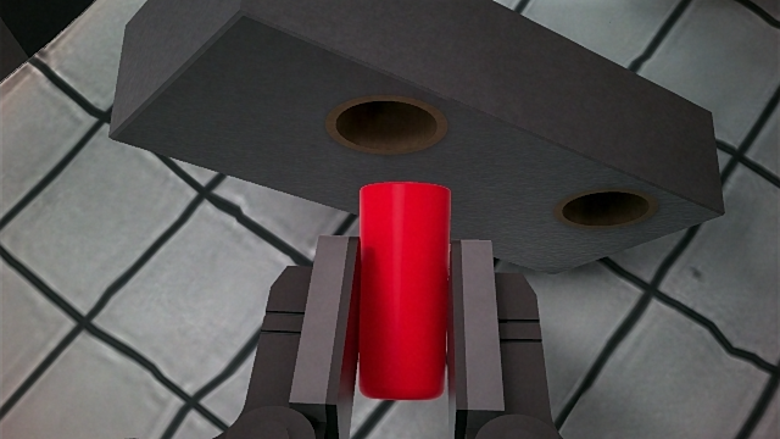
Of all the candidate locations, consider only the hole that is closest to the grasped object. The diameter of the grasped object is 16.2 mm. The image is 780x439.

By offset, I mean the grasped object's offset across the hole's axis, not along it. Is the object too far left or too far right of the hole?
right

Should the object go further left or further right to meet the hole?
left

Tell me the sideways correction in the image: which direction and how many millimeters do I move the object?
Left, 3.7 mm

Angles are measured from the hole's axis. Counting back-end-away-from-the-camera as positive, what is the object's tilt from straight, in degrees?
15 degrees

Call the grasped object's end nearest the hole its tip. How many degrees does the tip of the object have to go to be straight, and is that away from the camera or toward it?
15°, away from the camera

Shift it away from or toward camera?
Away

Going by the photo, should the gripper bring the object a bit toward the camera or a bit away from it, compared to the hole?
A bit away from the camera, 4.0 mm.

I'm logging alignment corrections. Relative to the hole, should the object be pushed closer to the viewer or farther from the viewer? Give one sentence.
It should be pushed farther from the viewer.
